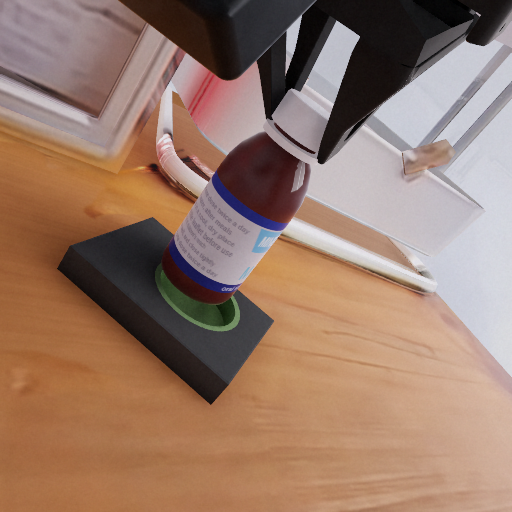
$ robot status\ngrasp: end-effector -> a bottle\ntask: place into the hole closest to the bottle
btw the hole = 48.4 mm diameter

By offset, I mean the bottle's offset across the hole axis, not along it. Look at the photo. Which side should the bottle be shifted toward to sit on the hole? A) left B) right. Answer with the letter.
B
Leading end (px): [194, 278]
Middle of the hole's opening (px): [199, 293]
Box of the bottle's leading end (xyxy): [160, 251, 227, 306]
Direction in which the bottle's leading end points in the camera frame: [-0.56, 0.72, 0.41]
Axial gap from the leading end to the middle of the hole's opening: 5.4 mm
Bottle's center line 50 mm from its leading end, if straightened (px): [244, 210]
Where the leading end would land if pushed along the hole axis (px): [189, 285]
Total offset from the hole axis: 7.2 mm
